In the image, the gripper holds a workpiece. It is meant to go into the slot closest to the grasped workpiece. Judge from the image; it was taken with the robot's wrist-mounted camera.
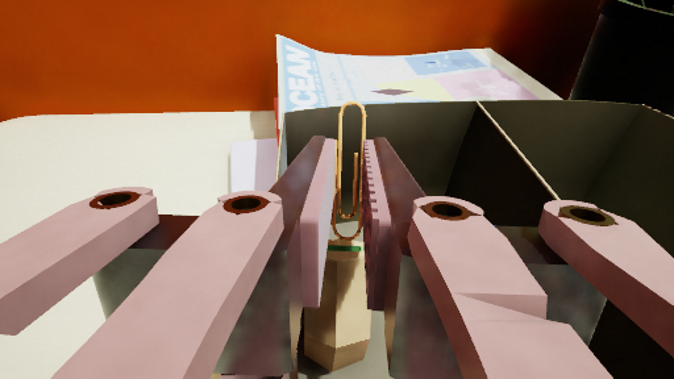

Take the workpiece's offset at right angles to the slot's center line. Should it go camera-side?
No.

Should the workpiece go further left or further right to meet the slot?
left

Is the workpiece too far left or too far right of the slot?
right

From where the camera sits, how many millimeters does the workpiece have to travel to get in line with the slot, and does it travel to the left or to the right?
2.5 mm, to the left

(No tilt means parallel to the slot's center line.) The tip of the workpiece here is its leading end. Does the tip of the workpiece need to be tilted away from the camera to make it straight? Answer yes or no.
no

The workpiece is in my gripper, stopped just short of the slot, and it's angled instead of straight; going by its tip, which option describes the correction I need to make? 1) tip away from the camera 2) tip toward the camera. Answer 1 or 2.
2
